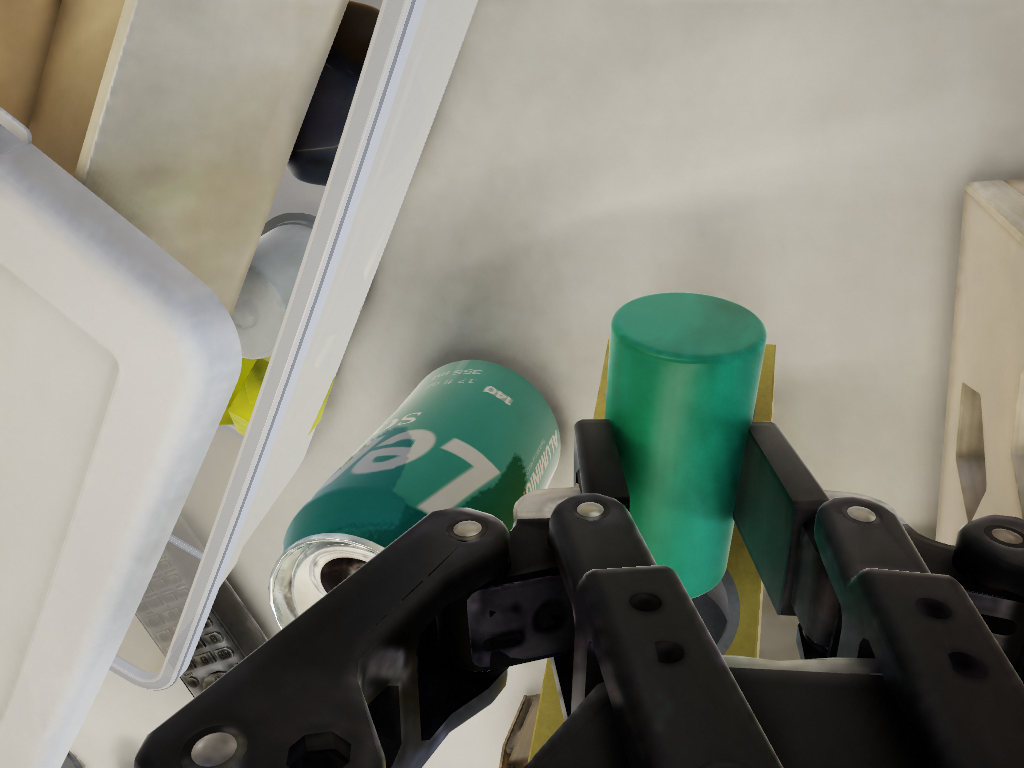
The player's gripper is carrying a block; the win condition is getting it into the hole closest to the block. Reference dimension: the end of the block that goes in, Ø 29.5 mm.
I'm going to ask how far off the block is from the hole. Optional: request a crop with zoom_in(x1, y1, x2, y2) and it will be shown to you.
zoom_in(440, 180, 970, 710)
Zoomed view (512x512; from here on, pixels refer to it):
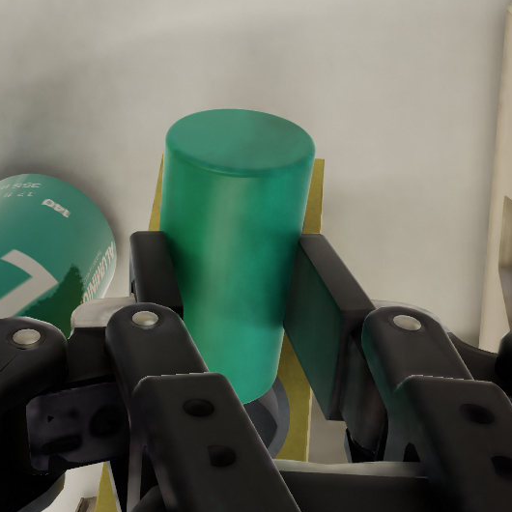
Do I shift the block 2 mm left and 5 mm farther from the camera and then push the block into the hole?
No. That move goes the wrong way. Tilt the block's rear end 15 degrees left and 24 degrees closer to the camera, pivoting on its leading end. Move the block 2 mm left and 5 mm closer to the camera. Then guide it straight in.
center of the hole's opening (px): [216, 410]
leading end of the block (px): [213, 363]
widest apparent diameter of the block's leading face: 127 px
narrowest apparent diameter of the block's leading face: 84 px
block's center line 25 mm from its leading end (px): [222, 277]
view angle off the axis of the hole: 19 degrees
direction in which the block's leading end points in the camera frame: [0.01, 0.86, 0.51]
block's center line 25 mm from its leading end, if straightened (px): [202, 318]
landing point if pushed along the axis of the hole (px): [219, 390]
